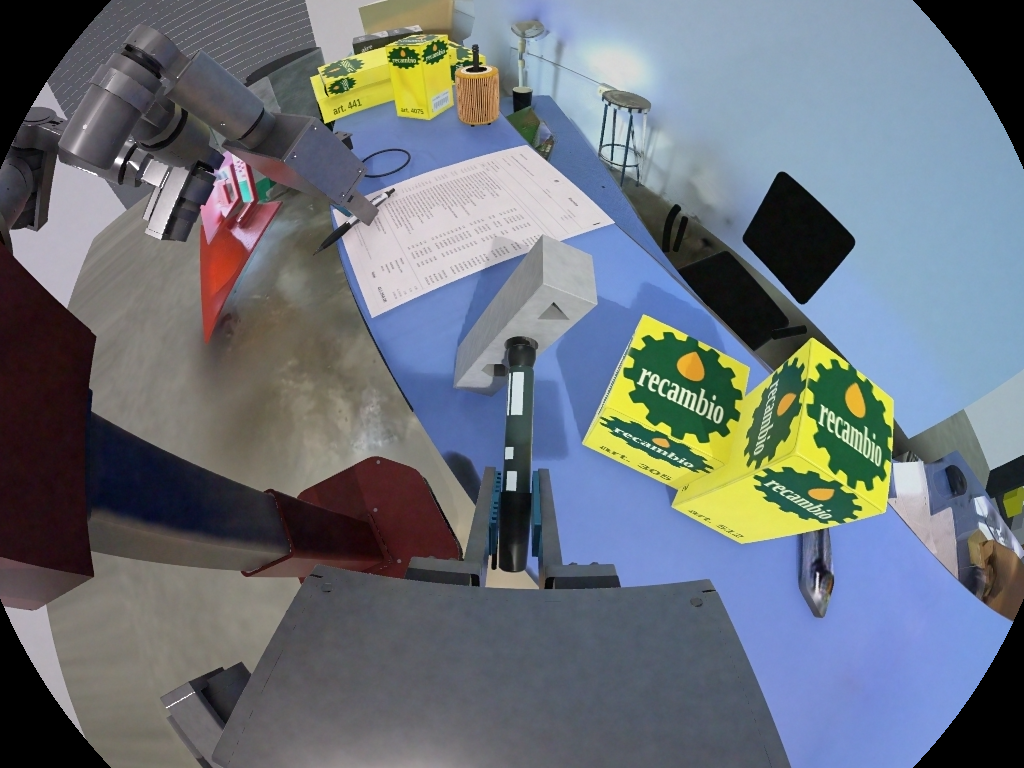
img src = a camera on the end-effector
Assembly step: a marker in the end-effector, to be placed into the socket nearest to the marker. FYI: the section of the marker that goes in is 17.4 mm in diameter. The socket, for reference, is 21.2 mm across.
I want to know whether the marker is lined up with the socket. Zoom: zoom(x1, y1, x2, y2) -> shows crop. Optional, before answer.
zoom(470, 320, 610, 460)
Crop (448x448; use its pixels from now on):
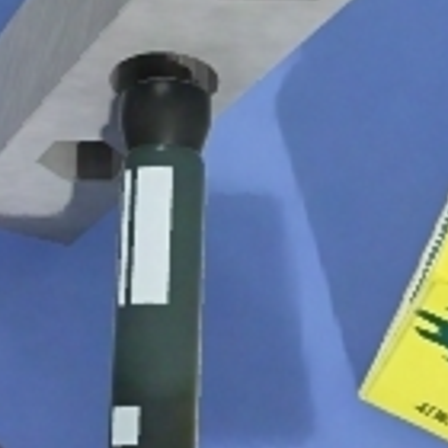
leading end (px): (166, 89)
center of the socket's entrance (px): (163, 81)
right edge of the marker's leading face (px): (209, 90)
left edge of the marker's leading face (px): (124, 87)
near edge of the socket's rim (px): (164, 51)
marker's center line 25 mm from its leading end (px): (161, 214)
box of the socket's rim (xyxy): [109, 52, 218, 109]
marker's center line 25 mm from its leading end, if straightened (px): (163, 206)
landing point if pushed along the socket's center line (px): (167, 82)
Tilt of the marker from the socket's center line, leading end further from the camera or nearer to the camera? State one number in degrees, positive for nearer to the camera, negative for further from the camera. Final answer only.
9.7
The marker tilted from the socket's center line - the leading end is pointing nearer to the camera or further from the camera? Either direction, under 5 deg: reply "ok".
nearer
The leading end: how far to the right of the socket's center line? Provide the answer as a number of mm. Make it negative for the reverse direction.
0.6
